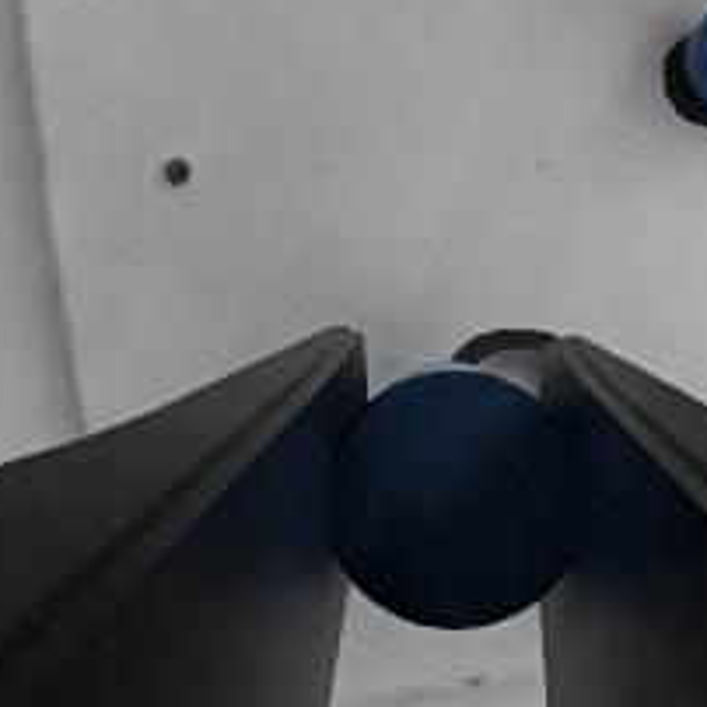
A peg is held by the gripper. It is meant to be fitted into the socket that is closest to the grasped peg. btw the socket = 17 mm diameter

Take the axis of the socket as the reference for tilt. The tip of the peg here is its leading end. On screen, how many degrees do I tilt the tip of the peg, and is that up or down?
4°, up
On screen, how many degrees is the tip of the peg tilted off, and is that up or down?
4°, down
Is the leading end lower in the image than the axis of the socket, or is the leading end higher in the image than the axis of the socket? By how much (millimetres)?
higher, 0.1 mm
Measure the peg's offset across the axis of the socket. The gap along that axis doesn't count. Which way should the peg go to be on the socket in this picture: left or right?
right
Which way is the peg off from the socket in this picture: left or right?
left
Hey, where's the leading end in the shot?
(448, 433)
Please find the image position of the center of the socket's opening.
(519, 417)
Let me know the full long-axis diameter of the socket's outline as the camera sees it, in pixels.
139 px
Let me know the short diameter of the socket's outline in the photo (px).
135 px
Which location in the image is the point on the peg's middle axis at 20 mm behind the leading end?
(450, 453)
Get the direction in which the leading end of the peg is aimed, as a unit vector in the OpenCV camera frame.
[0.02, 0.03, 1.00]
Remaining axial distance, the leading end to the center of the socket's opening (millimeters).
Hard to tell when looking along the axis: probably 3 to 16 mm. A side view would help.
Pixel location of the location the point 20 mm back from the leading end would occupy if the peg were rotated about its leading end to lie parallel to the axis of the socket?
(452, 468)
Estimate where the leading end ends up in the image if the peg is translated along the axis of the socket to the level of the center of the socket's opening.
(445, 417)
